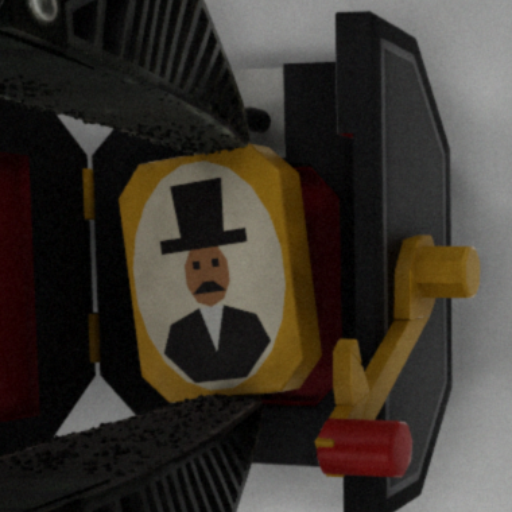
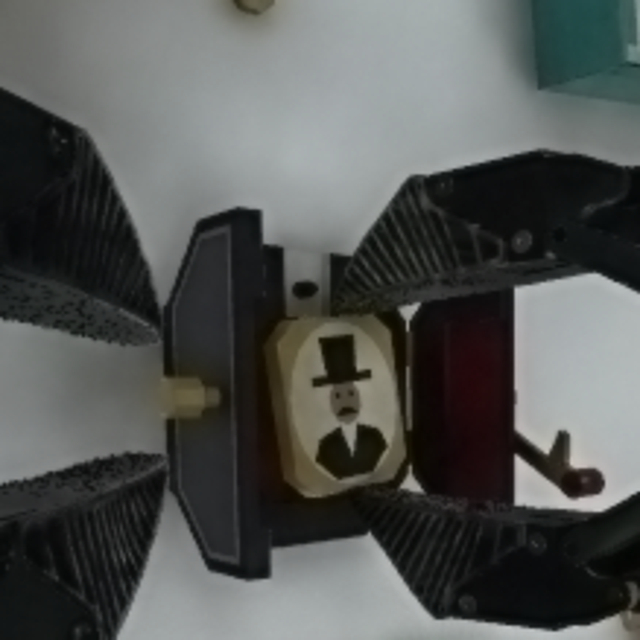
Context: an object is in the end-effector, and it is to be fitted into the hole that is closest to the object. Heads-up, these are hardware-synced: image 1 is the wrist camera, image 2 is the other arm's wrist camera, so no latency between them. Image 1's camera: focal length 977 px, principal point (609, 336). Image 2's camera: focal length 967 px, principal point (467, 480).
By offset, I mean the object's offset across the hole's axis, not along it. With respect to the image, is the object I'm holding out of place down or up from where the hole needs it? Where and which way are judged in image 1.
up
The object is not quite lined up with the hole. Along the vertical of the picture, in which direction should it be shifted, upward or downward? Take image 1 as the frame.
Downward
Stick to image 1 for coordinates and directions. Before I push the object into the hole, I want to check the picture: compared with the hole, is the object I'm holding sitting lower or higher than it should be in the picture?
higher
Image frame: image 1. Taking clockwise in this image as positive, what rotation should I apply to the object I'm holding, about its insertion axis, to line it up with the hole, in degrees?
+8°
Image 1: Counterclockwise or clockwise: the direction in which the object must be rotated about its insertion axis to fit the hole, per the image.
clockwise
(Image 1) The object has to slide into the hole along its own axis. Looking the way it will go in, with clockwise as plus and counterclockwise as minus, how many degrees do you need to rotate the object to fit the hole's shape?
+8°
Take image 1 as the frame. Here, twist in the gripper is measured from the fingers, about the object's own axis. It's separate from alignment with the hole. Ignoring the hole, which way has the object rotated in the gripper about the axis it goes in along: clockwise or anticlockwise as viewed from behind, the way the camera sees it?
anticlockwise
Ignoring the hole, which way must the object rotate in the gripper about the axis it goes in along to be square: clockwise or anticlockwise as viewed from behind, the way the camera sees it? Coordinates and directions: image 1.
clockwise
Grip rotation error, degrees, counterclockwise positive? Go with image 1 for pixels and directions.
+6°
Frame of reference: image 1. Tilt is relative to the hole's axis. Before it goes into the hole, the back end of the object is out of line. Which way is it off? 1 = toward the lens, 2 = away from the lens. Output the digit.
2
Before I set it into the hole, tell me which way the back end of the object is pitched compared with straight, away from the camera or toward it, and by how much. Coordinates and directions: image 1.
Away from the camera by 4°
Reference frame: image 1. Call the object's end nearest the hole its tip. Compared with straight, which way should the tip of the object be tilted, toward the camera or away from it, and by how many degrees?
Away from the camera, 4°
